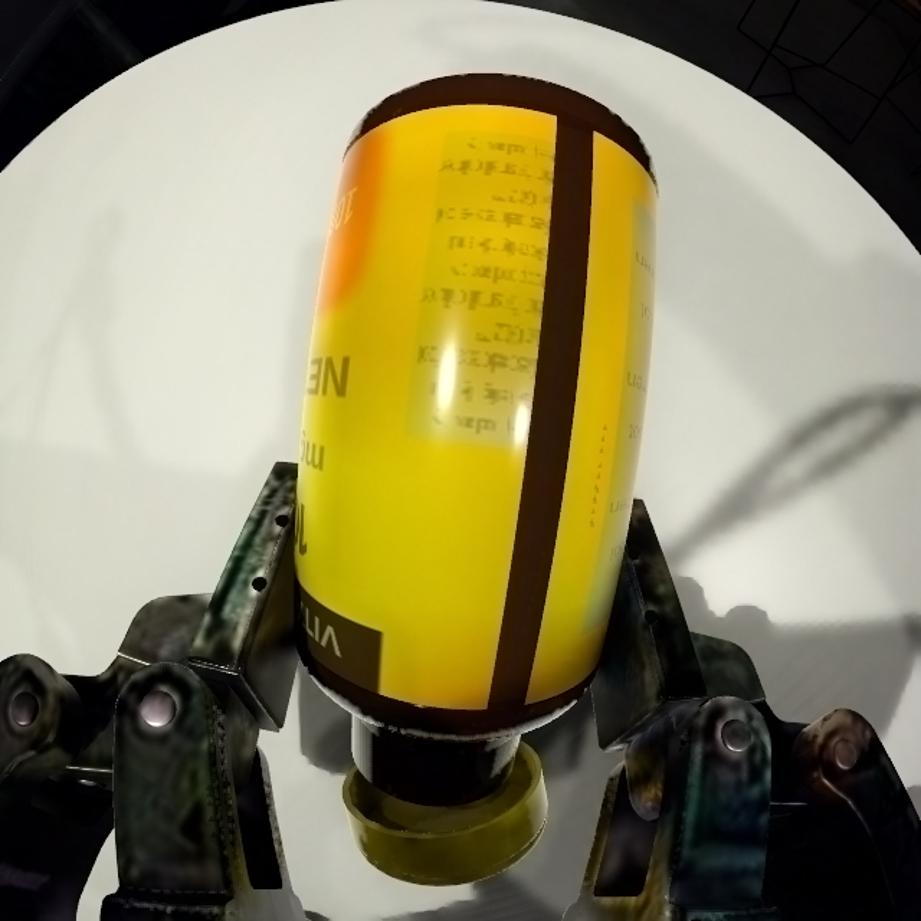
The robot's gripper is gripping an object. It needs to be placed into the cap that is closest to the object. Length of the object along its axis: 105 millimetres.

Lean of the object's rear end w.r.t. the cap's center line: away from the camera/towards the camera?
towards
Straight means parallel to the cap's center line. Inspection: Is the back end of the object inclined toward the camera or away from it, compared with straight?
The back end is inclined 13° toward the camera.
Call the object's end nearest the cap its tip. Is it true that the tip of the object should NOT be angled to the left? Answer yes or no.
yes
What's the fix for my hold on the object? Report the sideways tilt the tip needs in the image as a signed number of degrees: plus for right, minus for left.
13°
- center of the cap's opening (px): [440, 775]
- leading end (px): [433, 748]
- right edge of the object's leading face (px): [510, 745]
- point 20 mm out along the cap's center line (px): [423, 689]
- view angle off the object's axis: 48 degrees
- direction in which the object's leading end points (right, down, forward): [-0.11, 0.99, 0.10]
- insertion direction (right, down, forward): [0.14, 0.99, -0.08]
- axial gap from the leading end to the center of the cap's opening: 0.79 cm
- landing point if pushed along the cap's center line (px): [439, 780]
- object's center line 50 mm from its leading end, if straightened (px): [389, 489]
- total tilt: 18 degrees
